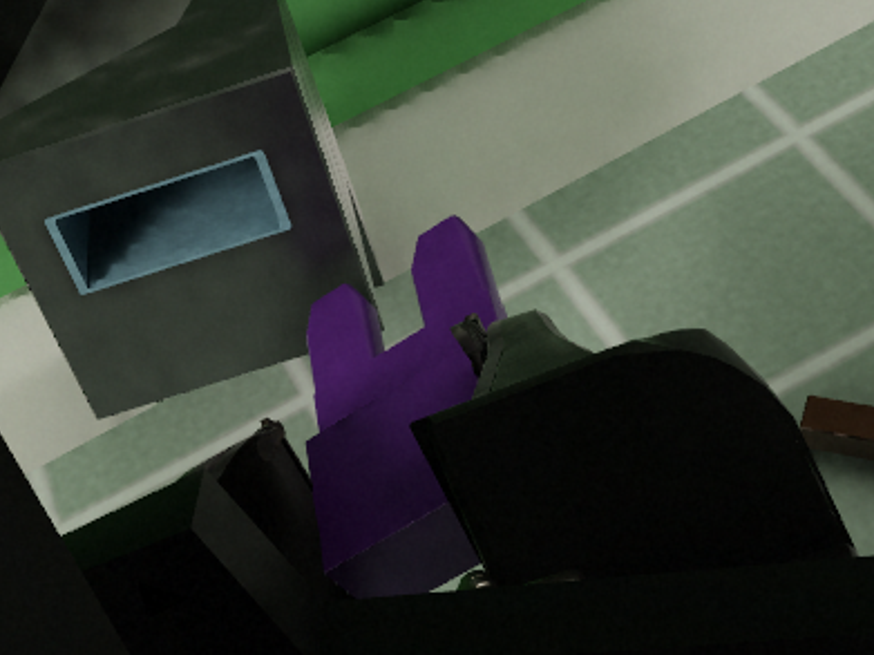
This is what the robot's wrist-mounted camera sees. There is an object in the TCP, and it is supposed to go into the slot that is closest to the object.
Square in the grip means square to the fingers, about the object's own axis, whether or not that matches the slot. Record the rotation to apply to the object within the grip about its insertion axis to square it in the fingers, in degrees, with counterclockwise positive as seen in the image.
-8°
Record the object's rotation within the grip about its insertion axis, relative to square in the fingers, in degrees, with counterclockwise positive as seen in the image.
+8°
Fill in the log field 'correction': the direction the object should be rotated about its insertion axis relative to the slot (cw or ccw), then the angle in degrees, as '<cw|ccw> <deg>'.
cw 20
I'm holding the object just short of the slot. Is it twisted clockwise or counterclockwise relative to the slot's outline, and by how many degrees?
Counterclockwise, 20 degrees.
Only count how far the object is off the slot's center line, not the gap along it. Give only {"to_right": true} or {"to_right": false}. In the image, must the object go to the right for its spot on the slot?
{"to_right": false}
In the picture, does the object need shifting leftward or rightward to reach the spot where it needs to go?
It needs shifting leftward.
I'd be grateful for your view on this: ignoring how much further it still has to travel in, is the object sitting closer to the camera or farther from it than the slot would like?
farther
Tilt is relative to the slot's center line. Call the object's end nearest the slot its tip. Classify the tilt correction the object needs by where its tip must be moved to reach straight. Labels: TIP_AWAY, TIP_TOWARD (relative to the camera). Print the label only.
TIP_AWAY
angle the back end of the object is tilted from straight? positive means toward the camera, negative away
-4°
